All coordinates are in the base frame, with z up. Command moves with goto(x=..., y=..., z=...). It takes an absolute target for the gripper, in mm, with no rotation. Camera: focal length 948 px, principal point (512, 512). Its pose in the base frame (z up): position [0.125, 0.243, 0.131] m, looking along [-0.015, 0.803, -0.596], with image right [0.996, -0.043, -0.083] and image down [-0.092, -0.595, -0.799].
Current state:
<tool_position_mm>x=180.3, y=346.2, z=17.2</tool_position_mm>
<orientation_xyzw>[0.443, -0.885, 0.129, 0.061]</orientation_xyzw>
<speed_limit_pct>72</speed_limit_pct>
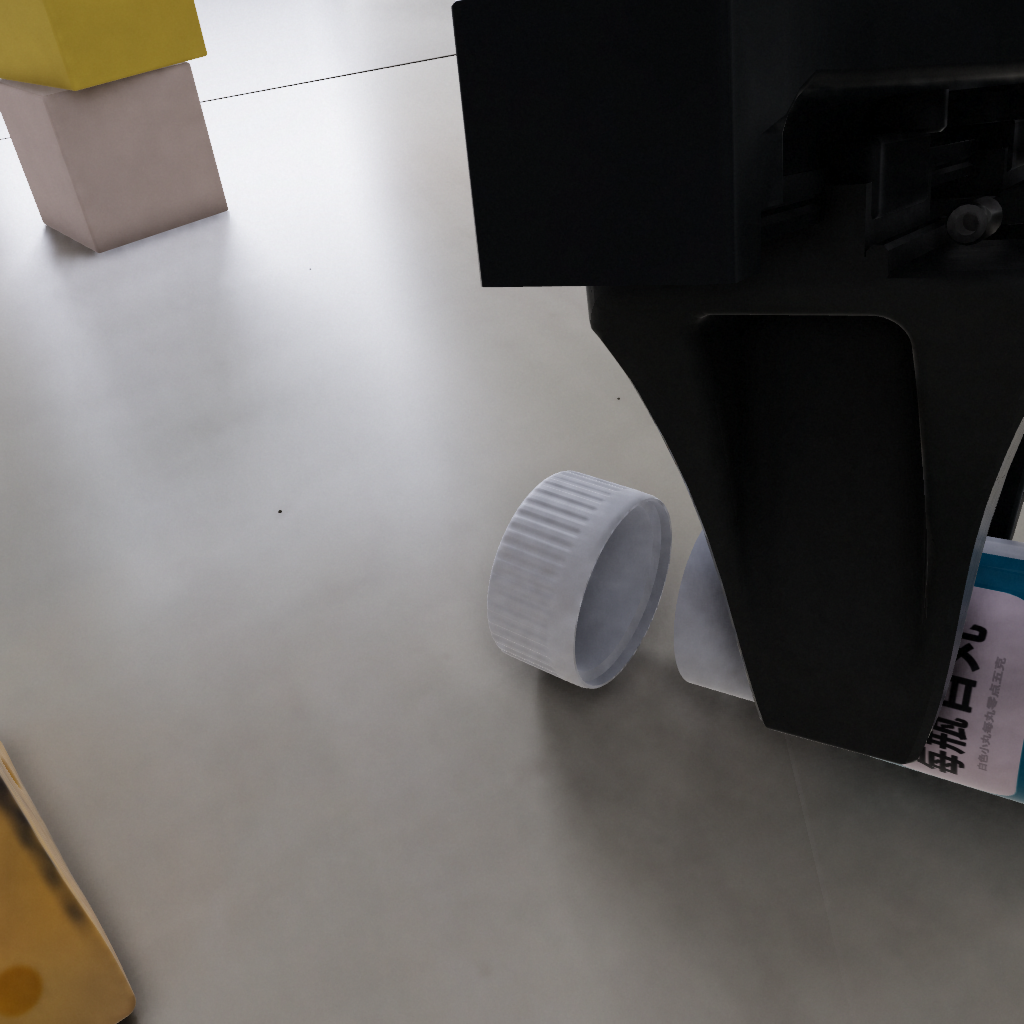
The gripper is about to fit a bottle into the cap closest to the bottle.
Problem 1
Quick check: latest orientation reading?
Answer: [0.443, -0.885, 0.129, 0.061]

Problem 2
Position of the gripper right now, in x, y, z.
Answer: x=180.3, y=346.2, z=17.2

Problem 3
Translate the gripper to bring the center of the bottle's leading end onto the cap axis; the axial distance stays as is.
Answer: goto(x=176.1, y=340.7, z=17.2)
